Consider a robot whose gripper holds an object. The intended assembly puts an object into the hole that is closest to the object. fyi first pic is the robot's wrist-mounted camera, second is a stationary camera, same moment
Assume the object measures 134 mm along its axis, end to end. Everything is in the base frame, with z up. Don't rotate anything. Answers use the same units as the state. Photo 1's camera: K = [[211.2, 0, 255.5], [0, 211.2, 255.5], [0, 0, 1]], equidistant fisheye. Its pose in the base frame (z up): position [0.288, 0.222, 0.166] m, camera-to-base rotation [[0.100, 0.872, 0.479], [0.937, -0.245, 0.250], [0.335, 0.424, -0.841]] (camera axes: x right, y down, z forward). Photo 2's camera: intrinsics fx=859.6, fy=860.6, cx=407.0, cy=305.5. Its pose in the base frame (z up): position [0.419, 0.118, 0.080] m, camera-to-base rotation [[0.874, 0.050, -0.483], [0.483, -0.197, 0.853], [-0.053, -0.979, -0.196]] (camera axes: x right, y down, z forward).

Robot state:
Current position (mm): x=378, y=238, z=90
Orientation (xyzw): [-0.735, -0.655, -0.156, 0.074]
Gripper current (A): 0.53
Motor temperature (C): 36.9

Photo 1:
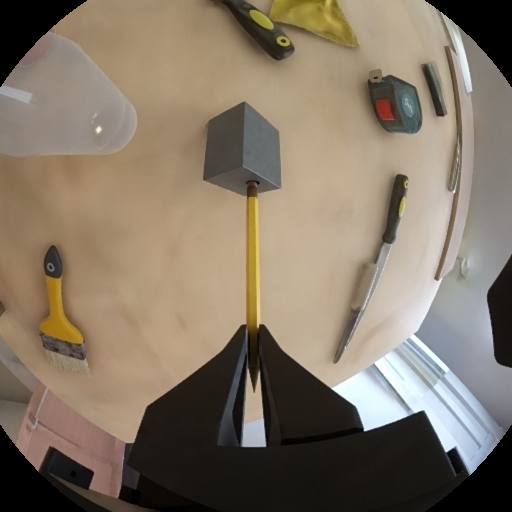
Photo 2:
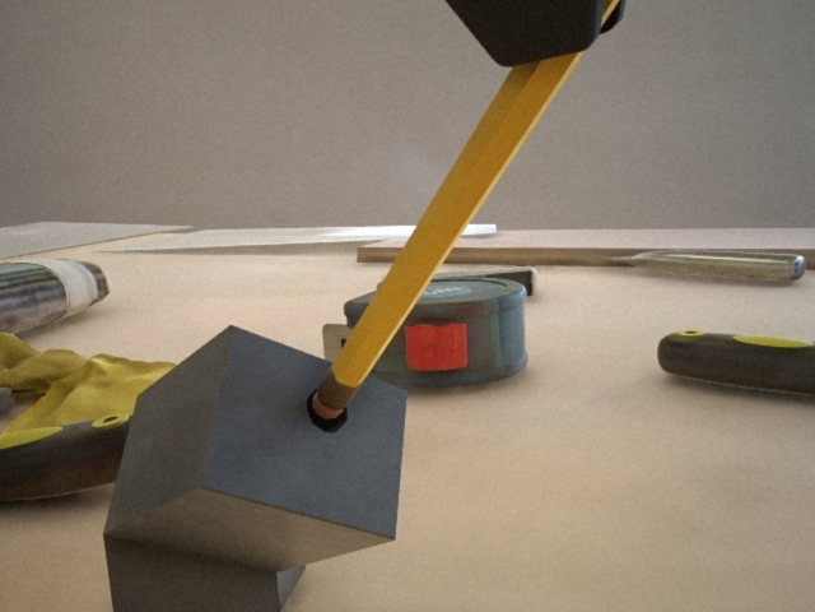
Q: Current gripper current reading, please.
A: 0.53 A
